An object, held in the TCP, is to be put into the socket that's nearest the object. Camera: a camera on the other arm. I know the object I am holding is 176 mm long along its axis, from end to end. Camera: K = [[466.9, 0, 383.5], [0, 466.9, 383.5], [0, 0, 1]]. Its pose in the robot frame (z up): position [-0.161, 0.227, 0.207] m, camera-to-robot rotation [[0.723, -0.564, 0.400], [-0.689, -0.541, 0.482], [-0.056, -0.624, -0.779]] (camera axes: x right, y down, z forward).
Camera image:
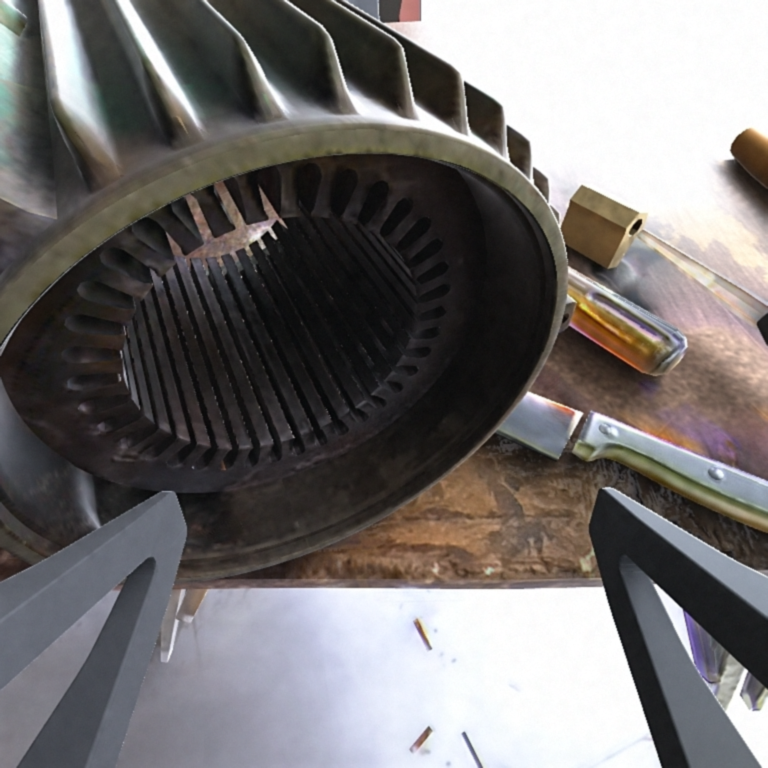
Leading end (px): (641,233)
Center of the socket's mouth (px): (635,227)
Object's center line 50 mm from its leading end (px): (707,278)
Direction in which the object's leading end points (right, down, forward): [-0.43, -0.70, 0.58]
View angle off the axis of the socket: 68°
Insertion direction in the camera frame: [-0.57, -0.62, 0.54]
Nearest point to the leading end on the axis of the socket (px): (640,230)
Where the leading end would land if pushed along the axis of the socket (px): (636,230)
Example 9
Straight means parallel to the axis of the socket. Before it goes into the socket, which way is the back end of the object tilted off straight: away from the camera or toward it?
The back end is tilted 8° toward the camera.
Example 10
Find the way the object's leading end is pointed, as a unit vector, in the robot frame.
[0.31, 0.95, 0.01]
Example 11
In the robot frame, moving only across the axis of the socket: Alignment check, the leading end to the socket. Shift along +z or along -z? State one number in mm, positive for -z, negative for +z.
-3.5
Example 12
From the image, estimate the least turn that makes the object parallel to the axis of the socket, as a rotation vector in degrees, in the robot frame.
[-1, 0, 10]
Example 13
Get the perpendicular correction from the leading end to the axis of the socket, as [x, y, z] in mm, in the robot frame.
[-3.0, 0.5, 3.5]
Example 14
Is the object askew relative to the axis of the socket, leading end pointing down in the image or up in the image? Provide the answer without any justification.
Up
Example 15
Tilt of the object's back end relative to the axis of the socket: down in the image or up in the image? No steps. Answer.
Down
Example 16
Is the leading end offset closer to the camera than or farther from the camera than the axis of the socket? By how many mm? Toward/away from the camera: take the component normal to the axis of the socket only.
Farther, 4.4 mm
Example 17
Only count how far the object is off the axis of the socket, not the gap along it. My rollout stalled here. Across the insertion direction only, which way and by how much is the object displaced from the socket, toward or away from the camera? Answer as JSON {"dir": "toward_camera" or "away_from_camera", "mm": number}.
{"dir": "away_from_camera", "mm": 4.4}
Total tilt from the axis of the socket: 10°
